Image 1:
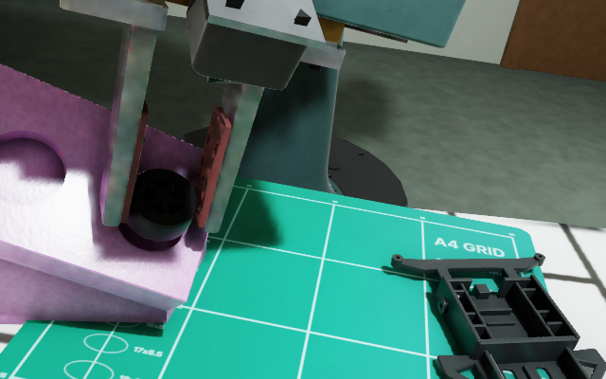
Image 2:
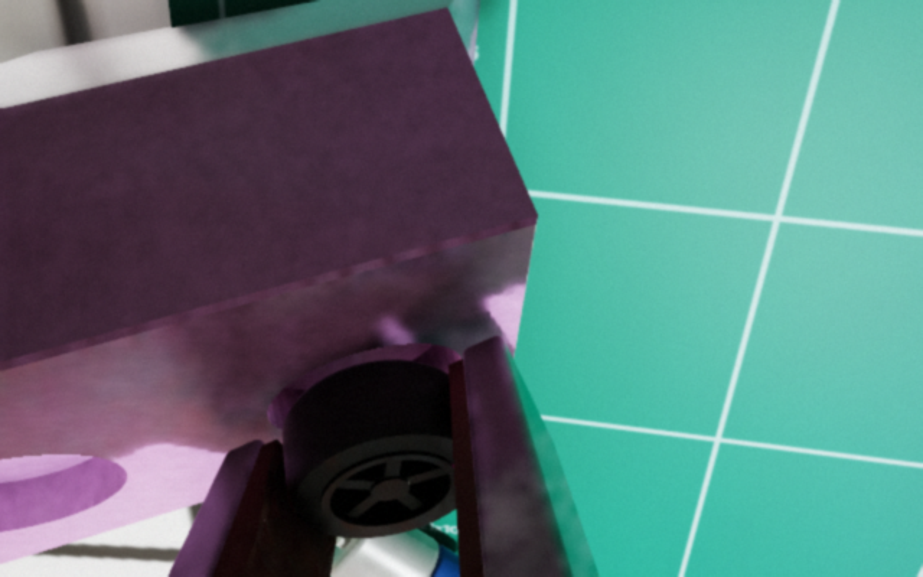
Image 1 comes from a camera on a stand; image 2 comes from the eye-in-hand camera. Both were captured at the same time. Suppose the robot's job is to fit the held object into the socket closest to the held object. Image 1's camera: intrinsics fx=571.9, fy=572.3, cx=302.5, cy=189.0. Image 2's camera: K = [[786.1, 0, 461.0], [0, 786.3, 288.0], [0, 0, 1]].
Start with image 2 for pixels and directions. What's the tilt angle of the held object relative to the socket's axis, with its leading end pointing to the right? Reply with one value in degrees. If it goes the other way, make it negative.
4

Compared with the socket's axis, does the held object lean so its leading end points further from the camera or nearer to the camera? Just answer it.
Further
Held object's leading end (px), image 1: (156, 212)
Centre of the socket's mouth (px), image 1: (153, 215)
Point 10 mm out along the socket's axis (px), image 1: (160, 208)
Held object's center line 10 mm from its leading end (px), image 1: (163, 197)
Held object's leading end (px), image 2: (376, 416)
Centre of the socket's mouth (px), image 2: (367, 391)
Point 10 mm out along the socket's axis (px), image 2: (387, 462)
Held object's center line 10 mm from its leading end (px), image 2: (389, 483)
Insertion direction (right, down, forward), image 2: [-0.31, -0.85, 0.44]
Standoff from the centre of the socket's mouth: 3.7 mm
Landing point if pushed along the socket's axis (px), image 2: (369, 391)
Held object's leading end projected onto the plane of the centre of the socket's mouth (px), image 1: (154, 215)

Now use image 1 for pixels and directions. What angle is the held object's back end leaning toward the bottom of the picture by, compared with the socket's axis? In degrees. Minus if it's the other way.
-16

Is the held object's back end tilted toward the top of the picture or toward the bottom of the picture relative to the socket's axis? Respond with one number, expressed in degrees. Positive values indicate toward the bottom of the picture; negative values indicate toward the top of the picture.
-16
